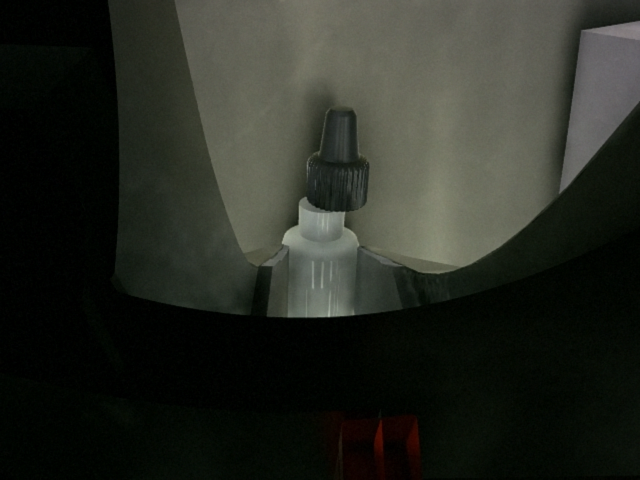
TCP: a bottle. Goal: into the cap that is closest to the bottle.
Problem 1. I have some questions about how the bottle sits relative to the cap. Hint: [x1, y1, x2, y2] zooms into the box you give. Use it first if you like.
[240, 160, 410, 330]
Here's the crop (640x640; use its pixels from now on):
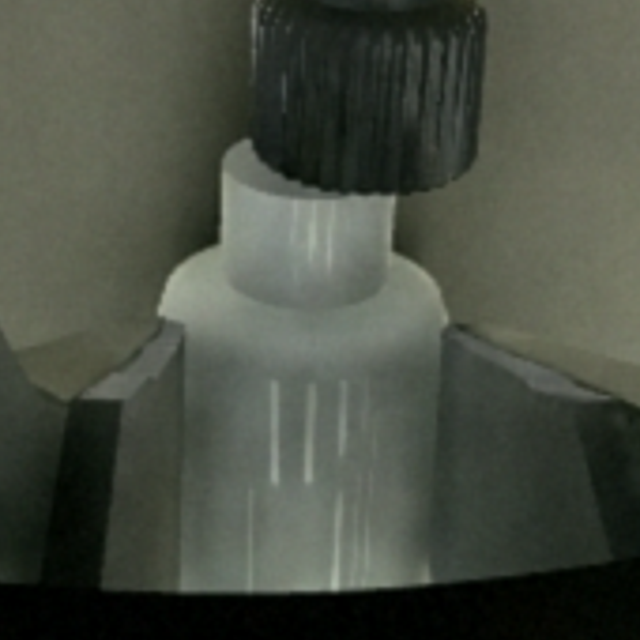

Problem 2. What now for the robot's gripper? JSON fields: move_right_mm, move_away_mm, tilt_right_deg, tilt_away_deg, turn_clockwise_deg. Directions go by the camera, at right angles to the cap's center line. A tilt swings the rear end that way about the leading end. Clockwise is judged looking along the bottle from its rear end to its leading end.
{"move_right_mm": 3.6, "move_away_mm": 1.9, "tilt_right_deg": 0, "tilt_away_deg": 2, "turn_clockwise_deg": 0}

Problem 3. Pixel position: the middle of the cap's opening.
(363, 151)

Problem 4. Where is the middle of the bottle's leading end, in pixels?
(309, 163)

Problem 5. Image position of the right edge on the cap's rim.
(456, 156)

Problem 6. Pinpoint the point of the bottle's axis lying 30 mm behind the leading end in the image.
(294, 523)

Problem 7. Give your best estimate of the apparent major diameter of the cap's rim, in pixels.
185 px

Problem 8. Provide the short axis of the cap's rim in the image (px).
78 px

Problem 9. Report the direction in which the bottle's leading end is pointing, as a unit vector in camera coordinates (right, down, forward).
[0.04, -0.88, -0.47]

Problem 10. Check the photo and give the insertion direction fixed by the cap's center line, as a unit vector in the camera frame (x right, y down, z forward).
[0.04, -0.87, -0.50]

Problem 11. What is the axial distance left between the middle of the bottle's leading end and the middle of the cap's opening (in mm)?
0.3 mm

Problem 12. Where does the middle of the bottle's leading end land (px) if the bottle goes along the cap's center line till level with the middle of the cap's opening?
(309, 160)

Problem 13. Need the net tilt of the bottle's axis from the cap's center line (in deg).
2°
